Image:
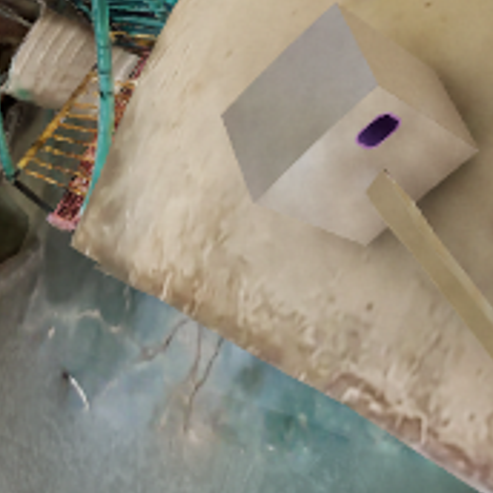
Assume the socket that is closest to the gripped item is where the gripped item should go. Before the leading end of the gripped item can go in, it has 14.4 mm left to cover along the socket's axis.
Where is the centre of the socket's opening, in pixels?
(378, 131)
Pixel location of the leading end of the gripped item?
(374, 180)
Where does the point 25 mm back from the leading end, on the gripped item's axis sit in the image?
(420, 240)
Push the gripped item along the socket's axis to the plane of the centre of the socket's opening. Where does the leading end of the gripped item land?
(357, 144)
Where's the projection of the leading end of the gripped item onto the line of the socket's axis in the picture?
(395, 166)
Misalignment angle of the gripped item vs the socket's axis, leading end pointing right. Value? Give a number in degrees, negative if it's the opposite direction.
-8.3
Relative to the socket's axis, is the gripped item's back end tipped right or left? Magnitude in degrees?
8.3° right
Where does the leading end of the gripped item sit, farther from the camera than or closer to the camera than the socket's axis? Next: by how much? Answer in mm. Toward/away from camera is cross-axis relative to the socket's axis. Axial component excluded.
1 mm farther
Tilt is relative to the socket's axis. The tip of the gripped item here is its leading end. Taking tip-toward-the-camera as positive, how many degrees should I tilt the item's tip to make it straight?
2.1 degrees
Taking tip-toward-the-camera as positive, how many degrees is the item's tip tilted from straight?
-2.1 degrees
